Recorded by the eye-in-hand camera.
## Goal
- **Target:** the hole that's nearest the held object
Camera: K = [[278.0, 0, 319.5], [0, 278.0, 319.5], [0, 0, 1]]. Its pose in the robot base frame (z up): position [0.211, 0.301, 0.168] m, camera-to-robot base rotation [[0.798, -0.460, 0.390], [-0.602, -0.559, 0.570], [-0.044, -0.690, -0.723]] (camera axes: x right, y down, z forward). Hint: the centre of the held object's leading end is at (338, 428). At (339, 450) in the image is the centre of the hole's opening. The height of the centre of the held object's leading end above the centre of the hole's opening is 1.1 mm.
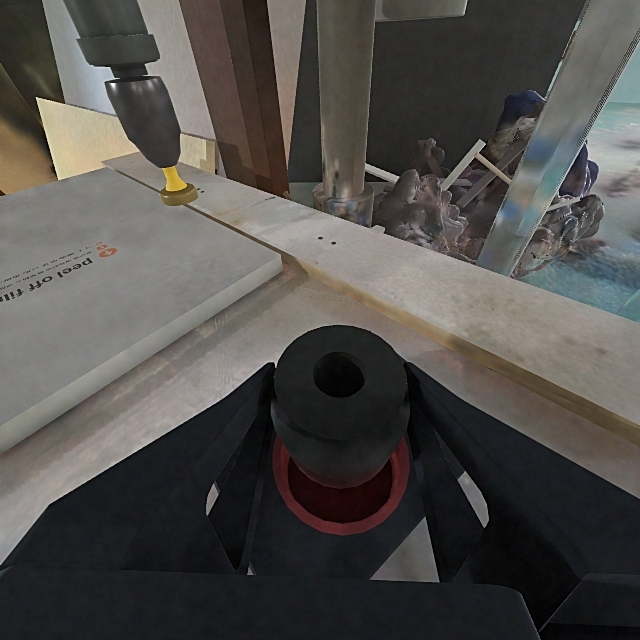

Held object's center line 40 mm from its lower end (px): (339, 382)
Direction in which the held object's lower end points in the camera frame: [0.05, 0.69, 0.72]
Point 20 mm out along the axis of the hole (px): (340, 431)
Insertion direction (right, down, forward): [0.04, 0.69, 0.72]
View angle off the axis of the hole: 19°
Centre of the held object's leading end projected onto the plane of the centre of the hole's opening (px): (338, 429)
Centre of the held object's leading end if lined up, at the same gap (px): (339, 449)

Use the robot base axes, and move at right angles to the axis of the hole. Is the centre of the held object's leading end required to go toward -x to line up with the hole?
Yes

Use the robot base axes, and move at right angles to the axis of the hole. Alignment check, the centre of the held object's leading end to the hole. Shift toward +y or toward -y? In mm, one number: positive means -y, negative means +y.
7

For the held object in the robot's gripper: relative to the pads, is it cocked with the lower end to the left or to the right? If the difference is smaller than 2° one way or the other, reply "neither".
neither

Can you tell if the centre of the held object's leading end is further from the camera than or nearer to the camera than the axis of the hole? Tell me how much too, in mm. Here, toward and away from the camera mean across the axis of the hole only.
Further, 9 mm

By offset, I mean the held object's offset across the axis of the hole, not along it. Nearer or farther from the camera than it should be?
farther

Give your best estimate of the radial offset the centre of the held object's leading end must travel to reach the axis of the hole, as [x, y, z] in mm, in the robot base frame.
[-5.4, -7.3, 0.0]

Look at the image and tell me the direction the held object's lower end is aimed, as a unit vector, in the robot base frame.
[0.00, 0.00, -1.00]
